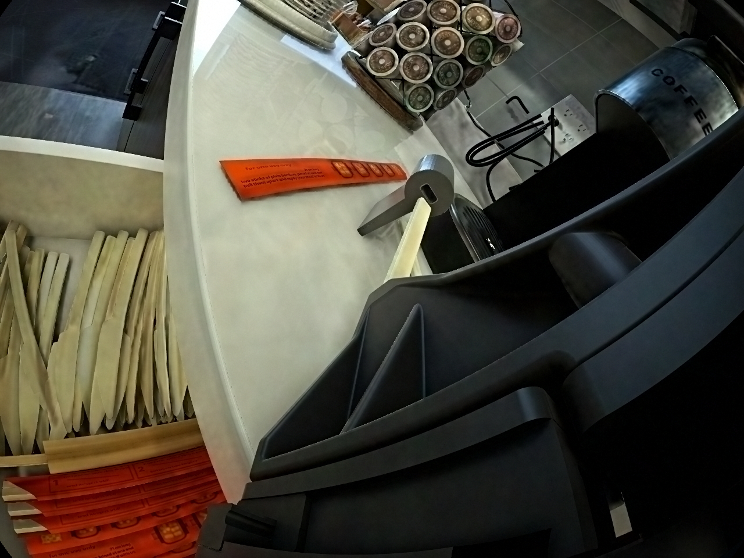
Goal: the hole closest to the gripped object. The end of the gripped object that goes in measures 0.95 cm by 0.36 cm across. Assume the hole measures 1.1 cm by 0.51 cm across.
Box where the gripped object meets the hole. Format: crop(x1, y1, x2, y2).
crop(360, 160, 460, 260)
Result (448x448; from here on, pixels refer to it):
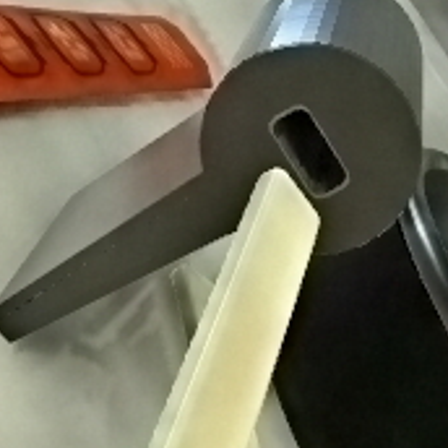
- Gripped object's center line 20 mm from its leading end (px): (256, 292)
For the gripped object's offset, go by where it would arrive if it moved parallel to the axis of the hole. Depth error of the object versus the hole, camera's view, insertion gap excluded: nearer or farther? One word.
farther
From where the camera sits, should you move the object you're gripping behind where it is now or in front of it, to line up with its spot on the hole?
In front
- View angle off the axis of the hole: 17°
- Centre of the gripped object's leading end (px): (292, 193)
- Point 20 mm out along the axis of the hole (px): (295, 204)
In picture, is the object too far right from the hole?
No
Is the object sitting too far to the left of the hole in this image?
Yes
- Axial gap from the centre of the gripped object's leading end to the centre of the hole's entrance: 8.0 mm
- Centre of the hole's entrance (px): (309, 152)
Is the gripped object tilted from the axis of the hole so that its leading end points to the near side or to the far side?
Near side
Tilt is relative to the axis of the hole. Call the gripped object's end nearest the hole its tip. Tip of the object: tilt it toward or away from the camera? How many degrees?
Away, 15°
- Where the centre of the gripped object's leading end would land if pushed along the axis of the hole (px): (298, 172)
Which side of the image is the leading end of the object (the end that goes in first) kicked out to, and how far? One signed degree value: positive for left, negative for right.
-2°
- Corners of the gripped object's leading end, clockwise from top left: (259, 170), (283, 158), (325, 215), (300, 226)
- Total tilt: 15°
